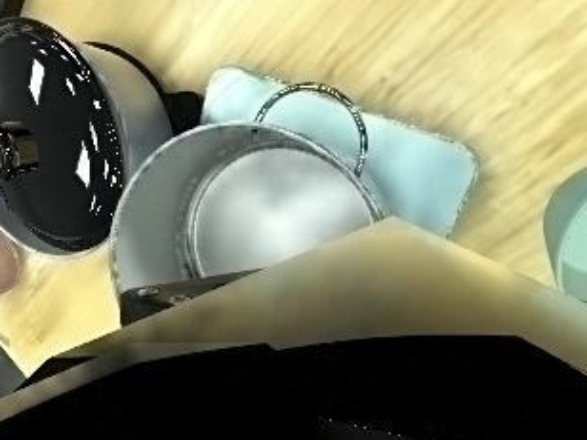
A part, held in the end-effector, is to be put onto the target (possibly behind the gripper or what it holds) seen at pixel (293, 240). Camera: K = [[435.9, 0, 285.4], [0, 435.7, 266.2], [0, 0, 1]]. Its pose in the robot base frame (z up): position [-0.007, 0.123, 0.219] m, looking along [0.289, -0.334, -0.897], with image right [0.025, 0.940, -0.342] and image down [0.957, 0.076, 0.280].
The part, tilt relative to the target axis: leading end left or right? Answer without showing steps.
Left

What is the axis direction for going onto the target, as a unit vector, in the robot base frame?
[0.00, 0.00, -1.00]

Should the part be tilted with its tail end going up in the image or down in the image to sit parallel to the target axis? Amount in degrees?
Up, 0.1°

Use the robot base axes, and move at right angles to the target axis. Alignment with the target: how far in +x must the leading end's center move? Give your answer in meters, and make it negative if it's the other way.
0.0017

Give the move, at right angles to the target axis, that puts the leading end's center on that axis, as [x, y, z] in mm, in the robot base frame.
[1.7, -0.3, 0.0]

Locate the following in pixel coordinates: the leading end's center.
(281,246)

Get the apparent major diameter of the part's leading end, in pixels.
204 px

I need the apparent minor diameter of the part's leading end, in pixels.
190 px

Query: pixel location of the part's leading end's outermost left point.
(187,240)

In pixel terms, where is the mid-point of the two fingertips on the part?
(391,279)

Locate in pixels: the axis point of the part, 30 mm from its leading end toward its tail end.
(263,262)

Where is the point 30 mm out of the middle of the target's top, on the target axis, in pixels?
(273,254)

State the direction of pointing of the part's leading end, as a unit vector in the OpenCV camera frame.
[0.25, -0.29, 0.92]

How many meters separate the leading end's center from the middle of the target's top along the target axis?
Unclear from this far: roughly 0.0140 to 0.0400 m. A closer look would settle it.

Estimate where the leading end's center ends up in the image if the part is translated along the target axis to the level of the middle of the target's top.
(294,237)
